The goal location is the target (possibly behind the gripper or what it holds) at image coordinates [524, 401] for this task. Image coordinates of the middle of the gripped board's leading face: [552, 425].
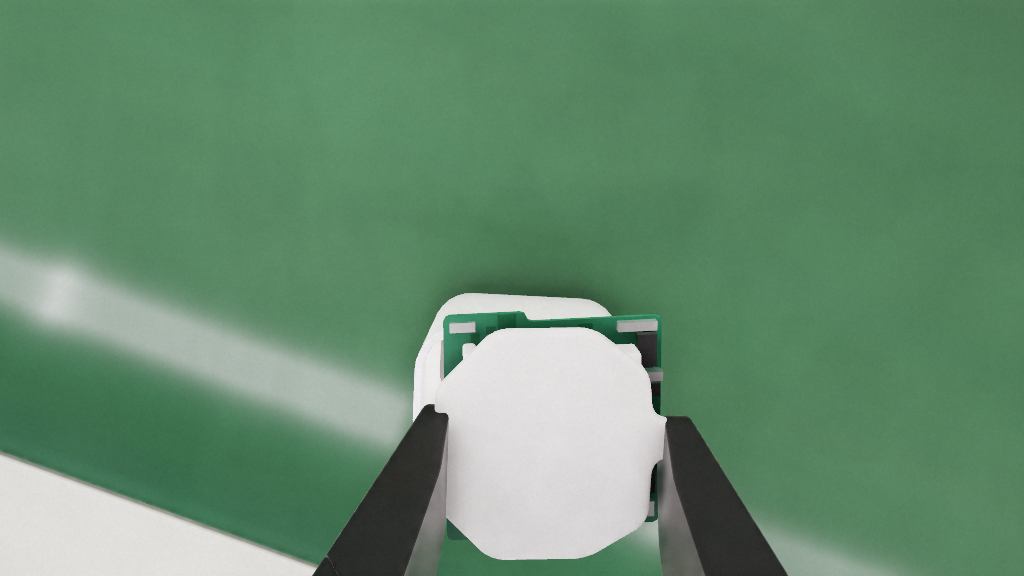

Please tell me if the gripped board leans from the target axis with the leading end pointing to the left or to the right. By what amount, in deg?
0 degrees
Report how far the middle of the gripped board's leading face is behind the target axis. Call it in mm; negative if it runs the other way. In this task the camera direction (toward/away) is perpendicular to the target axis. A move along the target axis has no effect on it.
-2.0
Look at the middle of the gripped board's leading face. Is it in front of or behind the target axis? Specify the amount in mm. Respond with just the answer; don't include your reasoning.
In front, 2.0 mm
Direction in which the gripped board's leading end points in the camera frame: [0.01, -0.15, 0.99]
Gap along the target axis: 23.7 mm
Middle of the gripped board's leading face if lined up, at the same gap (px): [525, 439]
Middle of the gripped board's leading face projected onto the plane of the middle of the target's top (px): [548, 389]
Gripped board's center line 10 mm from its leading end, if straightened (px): [554, 444]
